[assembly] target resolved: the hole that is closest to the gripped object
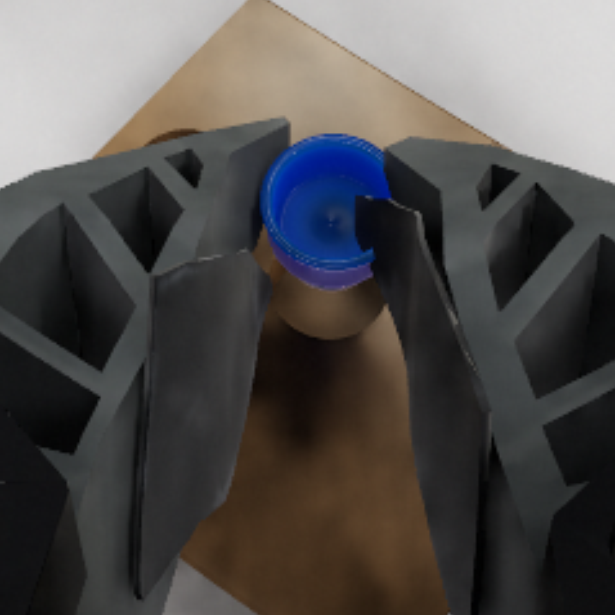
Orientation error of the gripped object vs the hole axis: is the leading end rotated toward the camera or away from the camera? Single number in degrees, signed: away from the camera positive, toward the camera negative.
+4

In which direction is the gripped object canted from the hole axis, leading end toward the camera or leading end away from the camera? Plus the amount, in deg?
Away, 4 degrees

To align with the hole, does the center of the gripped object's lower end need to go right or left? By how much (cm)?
0.00 cm

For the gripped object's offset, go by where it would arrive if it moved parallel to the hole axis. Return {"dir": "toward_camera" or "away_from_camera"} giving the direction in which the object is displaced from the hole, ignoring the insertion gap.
{"dir": "toward_camera"}
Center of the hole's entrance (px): (329, 281)
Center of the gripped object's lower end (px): (330, 251)
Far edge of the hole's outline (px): (332, 227)
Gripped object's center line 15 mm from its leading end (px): (333, 213)
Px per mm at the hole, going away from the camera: 6.5
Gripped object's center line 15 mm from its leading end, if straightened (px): (333, 205)
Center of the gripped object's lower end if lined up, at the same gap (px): (331, 243)
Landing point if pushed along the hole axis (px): (328, 288)
